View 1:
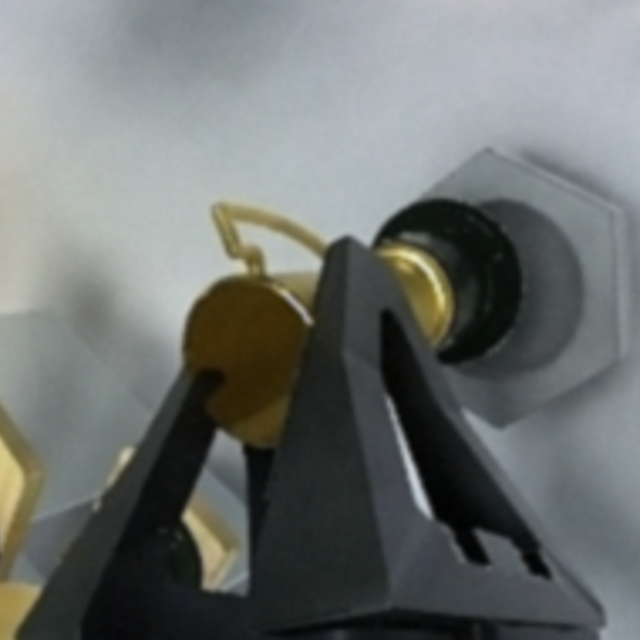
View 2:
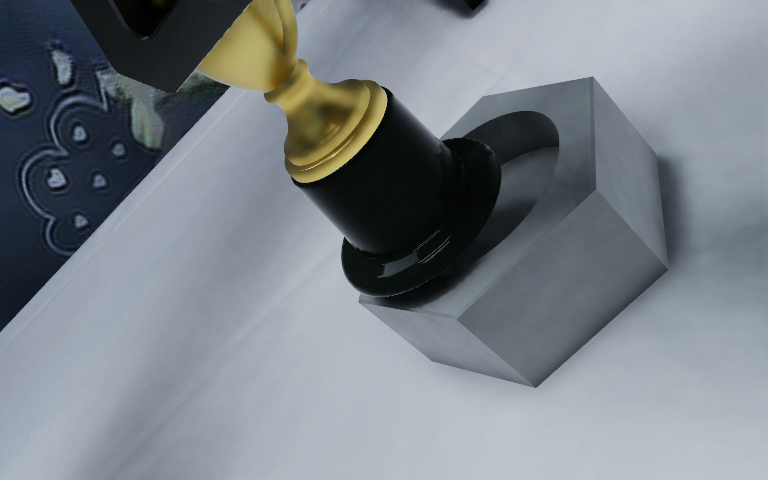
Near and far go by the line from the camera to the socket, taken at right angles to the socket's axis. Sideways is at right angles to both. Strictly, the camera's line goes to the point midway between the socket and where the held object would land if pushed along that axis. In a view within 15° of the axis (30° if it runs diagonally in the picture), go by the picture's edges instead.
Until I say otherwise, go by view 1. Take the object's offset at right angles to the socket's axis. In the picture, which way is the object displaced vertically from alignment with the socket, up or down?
Up

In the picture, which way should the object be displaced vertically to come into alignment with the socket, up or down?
Down

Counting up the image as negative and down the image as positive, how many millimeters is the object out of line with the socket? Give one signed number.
-6 mm

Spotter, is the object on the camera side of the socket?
No

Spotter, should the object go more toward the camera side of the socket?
Yes

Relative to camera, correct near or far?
Near

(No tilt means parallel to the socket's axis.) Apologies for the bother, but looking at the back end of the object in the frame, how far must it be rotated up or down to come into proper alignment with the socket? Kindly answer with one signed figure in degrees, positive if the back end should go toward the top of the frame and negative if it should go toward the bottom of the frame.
+4.1°
